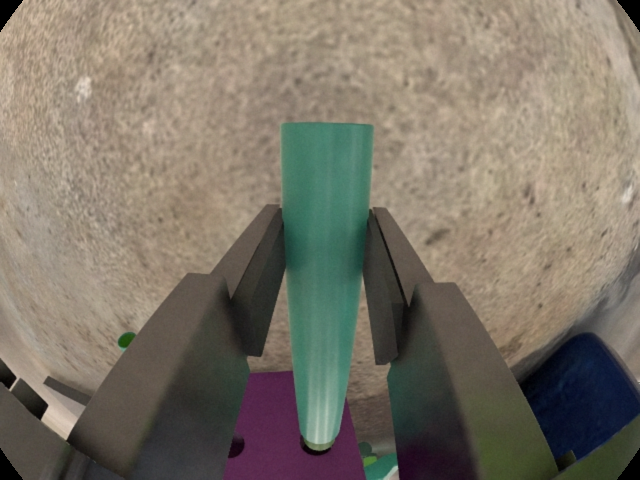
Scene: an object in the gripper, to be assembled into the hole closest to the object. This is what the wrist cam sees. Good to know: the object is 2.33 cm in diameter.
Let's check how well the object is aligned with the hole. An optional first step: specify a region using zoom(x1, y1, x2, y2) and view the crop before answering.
zoom(240, 350, 370, 480)
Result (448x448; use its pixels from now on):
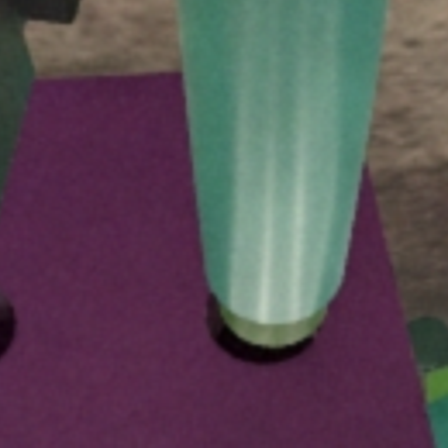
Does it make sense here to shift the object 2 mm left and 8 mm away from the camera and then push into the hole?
No. Swing the object's back end 2 deg toward the camera, pivoting on its leading end. Then make that move, and push it straight in.
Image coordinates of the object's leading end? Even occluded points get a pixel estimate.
(273,301)
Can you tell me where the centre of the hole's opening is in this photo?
(263,312)
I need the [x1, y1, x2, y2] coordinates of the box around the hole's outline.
[204, 263, 323, 364]
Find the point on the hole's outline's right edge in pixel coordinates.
(323,311)
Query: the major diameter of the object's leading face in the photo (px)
109 px
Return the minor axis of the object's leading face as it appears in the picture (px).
92 px
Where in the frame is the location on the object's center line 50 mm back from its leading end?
(277,179)
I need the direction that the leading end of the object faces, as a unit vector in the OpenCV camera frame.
[-0.01, 0.90, 0.43]
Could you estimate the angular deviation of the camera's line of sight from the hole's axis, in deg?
19 deg
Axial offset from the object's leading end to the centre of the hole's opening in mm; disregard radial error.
Can't tell exactly at this size: probably 22 to 45 mm. A closer look would help.
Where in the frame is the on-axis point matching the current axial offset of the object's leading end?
(262,264)
